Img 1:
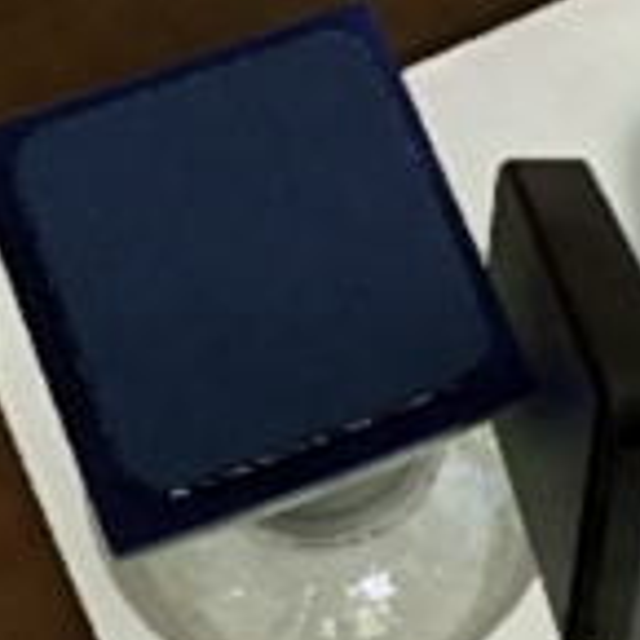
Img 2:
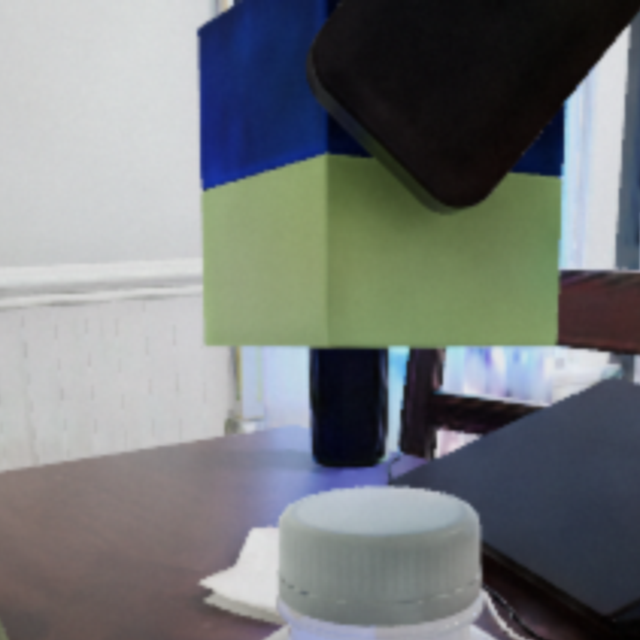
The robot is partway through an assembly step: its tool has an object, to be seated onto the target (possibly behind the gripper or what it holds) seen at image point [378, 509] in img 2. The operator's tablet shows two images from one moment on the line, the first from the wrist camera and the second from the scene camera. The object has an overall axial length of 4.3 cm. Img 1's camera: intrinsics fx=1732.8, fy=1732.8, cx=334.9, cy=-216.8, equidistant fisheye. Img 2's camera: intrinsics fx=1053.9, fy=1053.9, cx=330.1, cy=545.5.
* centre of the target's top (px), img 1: (312, 406)
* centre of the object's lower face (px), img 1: (223, 346)
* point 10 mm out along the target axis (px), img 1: (309, 391)
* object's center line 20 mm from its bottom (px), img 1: (233, 310)
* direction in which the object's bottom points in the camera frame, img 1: [-0.10, 0.45, 0.88]
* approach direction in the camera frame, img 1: [0.01, 0.49, 0.87]
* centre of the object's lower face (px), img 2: (372, 346)
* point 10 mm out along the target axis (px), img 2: (378, 437)
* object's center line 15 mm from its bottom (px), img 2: (373, 220)
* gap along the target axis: 23.2 mm
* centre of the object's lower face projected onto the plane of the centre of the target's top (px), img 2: (374, 525)
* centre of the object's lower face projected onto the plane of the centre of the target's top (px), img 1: (240, 387)
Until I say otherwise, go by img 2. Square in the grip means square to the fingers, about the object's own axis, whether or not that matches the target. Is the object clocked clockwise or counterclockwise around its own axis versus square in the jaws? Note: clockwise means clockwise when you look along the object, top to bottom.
counterclockwise
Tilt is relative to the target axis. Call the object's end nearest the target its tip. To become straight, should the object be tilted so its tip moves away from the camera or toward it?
It should be tilted so its tip moves away from the camera.
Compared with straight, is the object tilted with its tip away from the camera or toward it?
It's tilted with its tip toward the camera.
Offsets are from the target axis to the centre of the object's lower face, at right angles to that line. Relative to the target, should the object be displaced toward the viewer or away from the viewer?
Away from the viewer
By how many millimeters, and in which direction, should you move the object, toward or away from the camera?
7.7 mm away from the camera
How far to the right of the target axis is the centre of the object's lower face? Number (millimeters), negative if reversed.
-0.6
